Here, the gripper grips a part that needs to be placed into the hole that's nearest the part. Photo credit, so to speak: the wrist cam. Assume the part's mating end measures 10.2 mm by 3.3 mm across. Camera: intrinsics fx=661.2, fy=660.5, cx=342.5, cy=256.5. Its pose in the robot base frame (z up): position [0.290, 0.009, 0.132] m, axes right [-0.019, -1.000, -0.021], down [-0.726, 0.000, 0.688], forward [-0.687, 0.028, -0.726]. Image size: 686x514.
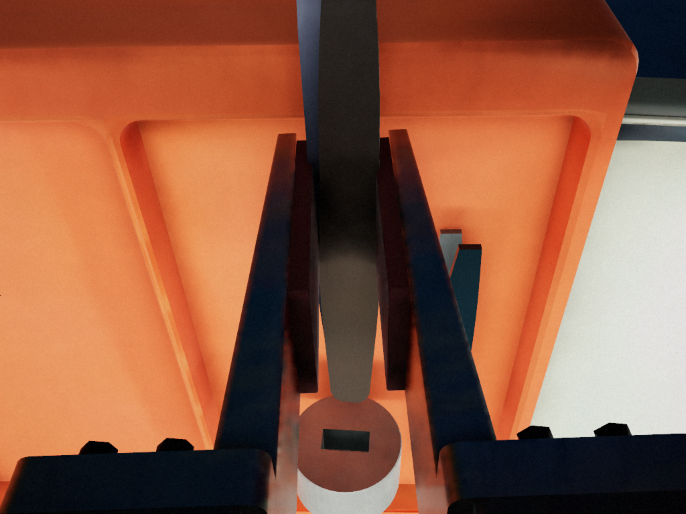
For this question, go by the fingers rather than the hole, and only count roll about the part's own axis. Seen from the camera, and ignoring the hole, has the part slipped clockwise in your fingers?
Yes
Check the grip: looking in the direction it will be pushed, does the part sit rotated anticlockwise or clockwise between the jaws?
It sits rotated clockwise between the jaws.
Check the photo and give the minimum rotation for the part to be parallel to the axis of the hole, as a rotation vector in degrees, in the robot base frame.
[0, 2, 0]
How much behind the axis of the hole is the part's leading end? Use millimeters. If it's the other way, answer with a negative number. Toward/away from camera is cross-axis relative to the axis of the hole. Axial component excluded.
-1.5
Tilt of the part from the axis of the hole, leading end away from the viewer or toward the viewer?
Away
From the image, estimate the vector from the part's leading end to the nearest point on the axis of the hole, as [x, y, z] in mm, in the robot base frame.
[0.0, 1.8, -1.5]
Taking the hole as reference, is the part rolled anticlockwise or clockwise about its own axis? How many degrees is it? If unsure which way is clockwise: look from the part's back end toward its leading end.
0°
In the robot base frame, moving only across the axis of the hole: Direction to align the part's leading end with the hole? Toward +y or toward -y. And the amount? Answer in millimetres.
+y, 1.8 mm
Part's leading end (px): (350, 396)
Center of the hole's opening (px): (345, 440)
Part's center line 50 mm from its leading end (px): (345, 258)
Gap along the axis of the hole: 23.1 mm
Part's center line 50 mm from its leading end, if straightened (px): (347, 253)
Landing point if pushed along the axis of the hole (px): (351, 444)
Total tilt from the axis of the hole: 2°
